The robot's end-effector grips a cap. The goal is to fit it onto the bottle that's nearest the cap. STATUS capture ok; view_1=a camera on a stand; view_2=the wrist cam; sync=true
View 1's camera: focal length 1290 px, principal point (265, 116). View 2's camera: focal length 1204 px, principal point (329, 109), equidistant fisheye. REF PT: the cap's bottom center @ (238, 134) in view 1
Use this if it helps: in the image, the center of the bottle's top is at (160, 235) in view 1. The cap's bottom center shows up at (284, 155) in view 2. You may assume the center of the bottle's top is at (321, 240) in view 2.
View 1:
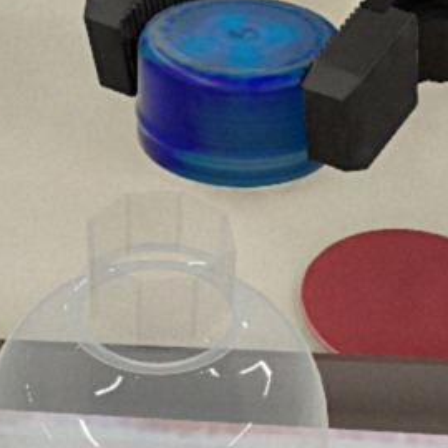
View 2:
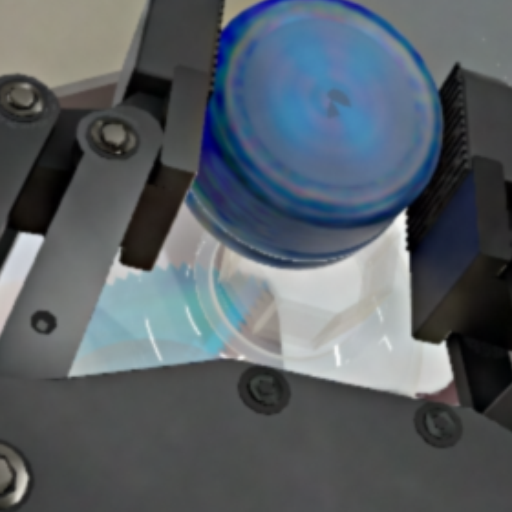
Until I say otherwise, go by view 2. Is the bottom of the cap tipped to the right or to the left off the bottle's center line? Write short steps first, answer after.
Bottom at (284, 155)
10 mm back along its center line: (310, 124)
If it were straight, that would be at (306, 119)
The difference has a component of 4.5 px to the right
At about 7.91 px/mm, that's 4.5 / 7.91 = 0.6 mm
Its upper end leans asin(0.6 / 10) = 3° that way, so its bottom points to the left
=> left
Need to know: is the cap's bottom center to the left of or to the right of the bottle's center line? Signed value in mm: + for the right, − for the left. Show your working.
Bottom at (284, 155), bottle at (321, 240)
Gap along the axis ≈ 25.3 mm
Pushed straight on, it lands at (238, 232)
Its miss has a component of 84.6 px to the left
Scale that way ≈ 6.52 px/mm
Offset = 84.6 / 6.52 = 13.0 mm
=> -13.0
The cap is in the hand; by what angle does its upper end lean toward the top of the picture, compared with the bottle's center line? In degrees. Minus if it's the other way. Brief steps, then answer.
Bottom at (284, 155)
10 mm back along its center line: (310, 124)
If it were straight, that would be at (306, 119)
The difference has a component of 4.3 px toward the bottom of the picture
At about 7.09 px/mm, that's 4.3 / 7.09 = 0.6 mm
Its upper end leans asin(0.6 / 10) = 3° that way, so its bottom points toward the top of the picture
=> -3
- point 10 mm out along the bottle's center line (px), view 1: (161, 188)
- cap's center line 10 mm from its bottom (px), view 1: (240, 77)
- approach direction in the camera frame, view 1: [-0.07, 0.83, 0.56]
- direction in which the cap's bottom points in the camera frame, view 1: [-0.04, 0.87, 0.49]
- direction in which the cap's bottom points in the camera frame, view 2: [-0.36, 0.42, 0.84]
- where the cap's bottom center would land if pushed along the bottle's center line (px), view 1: (230, 259)
